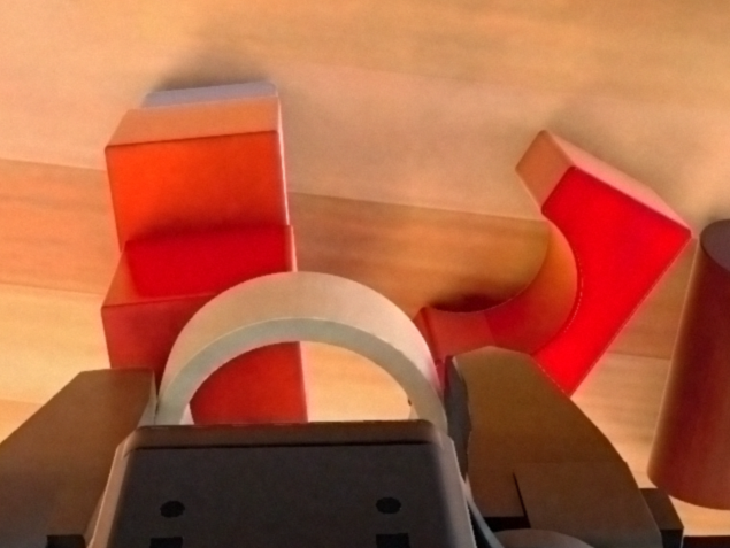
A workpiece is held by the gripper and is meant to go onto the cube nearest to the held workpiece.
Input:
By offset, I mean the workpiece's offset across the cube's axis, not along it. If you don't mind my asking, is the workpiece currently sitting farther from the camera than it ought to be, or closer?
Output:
closer
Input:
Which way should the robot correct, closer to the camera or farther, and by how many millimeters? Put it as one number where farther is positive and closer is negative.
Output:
+1.3 mm
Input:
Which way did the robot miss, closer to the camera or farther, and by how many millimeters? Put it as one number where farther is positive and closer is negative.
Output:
-1.3 mm
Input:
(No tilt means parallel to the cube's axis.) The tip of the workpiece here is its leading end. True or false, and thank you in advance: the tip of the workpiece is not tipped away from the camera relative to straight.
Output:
True
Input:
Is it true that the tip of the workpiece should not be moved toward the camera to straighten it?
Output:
Yes
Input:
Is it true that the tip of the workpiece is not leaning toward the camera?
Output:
No
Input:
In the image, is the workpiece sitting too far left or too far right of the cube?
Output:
Right
